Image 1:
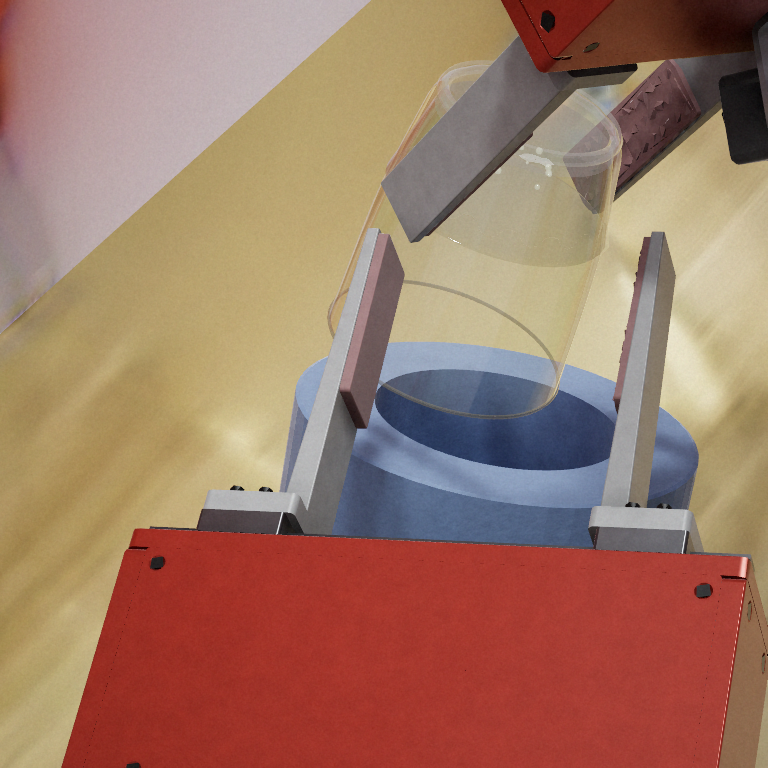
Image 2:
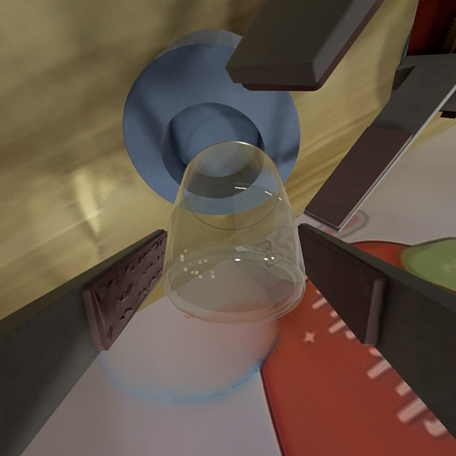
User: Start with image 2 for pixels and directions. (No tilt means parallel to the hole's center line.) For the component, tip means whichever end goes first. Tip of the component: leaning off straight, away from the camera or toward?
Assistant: Away
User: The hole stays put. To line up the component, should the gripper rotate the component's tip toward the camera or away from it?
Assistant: Rotate the tip 12° toward the camera.
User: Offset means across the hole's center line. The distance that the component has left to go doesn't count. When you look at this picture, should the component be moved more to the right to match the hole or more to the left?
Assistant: left
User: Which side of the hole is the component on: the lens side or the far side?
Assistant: the far side
